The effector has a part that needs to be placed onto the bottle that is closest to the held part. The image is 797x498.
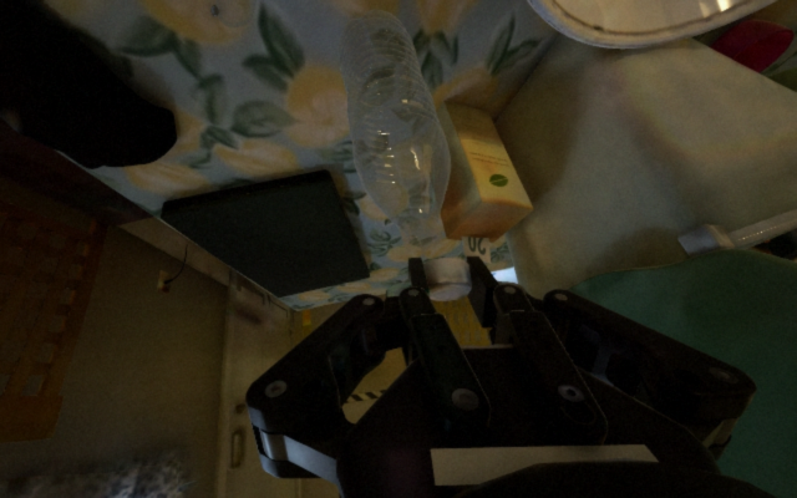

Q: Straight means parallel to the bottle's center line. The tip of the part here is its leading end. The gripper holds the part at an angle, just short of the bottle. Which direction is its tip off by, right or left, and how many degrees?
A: Right, 8 degrees
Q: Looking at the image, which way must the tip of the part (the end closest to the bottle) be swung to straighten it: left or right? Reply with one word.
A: left
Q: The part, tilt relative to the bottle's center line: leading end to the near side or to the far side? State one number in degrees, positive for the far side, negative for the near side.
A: 5
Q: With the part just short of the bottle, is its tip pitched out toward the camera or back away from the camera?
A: Back away from the camera
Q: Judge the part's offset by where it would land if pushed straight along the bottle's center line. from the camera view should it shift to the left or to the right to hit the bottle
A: to the left
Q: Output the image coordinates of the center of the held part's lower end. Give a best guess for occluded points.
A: (443, 268)
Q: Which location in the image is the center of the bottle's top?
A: (423, 243)
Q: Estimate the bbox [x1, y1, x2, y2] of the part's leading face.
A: [418, 256, 469, 279]
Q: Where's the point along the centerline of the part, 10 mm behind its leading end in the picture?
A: (445, 285)
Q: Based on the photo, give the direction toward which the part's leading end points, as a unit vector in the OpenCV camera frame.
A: [-0.03, -0.87, 0.50]
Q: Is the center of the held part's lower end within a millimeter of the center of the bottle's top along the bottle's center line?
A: No
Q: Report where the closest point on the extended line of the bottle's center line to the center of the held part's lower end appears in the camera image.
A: (430, 271)
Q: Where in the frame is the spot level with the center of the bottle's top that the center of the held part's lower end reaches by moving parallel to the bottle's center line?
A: (435, 240)
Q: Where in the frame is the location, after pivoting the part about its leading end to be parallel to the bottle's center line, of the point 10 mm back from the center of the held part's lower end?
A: (448, 285)
